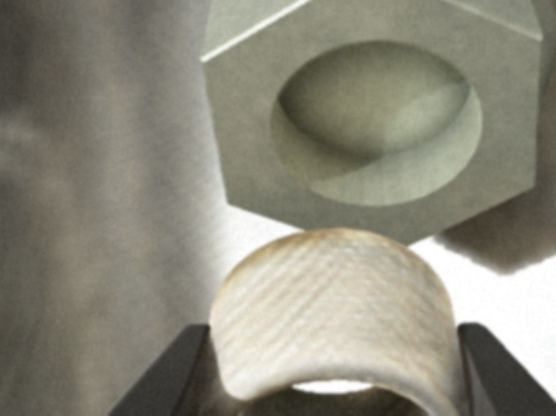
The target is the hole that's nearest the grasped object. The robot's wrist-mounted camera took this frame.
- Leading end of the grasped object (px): (332, 321)
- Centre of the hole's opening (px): (376, 127)
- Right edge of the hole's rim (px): (482, 125)
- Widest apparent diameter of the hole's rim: 211 px
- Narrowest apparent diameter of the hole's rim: 164 px
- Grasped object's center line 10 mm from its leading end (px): (333, 387)
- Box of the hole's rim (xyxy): [270, 40, 481, 205]
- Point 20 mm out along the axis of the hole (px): (381, 222)
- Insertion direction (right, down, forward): [-0.01, -0.54, 0.84]
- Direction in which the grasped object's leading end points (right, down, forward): [-0.02, -0.46, 0.89]
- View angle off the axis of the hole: 39°
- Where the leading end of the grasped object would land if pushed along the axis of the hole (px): (333, 132)
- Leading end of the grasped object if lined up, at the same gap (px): (387, 315)
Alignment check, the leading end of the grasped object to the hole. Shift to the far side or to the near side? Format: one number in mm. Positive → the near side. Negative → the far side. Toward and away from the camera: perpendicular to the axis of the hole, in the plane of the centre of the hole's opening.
0.7
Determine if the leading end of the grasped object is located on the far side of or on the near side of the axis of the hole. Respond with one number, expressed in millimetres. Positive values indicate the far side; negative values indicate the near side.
0.7
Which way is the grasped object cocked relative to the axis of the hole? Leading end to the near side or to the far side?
Far side
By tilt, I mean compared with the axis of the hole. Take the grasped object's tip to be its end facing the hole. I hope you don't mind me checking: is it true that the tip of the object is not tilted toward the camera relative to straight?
Yes
